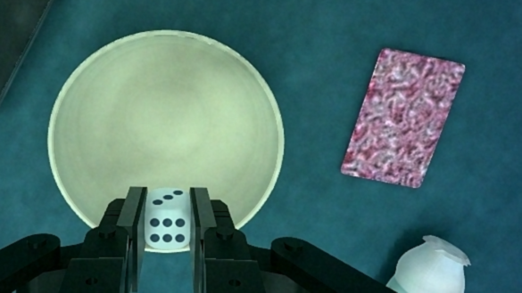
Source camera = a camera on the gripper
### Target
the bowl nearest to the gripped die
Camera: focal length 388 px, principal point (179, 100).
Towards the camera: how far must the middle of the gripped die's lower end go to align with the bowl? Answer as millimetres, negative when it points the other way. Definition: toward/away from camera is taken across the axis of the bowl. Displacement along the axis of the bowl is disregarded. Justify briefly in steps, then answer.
Leading end at (168, 205), bowl at (166, 149)
Gap along the axis ≈ 33.1 mm
Pushed straight in, it lands at (168, 172)
Its miss has a component of 22.5 px away from the camera
Scale that way ≈ 1.88 px/mm
Offset = 22.5 / 1.88 = 12.0 mm
=> 12.0
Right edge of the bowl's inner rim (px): (279, 152)
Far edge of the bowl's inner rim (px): (164, 249)
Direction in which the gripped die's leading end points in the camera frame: [-0.03, -0.26, 0.97]
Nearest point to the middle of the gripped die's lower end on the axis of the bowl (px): (165, 179)
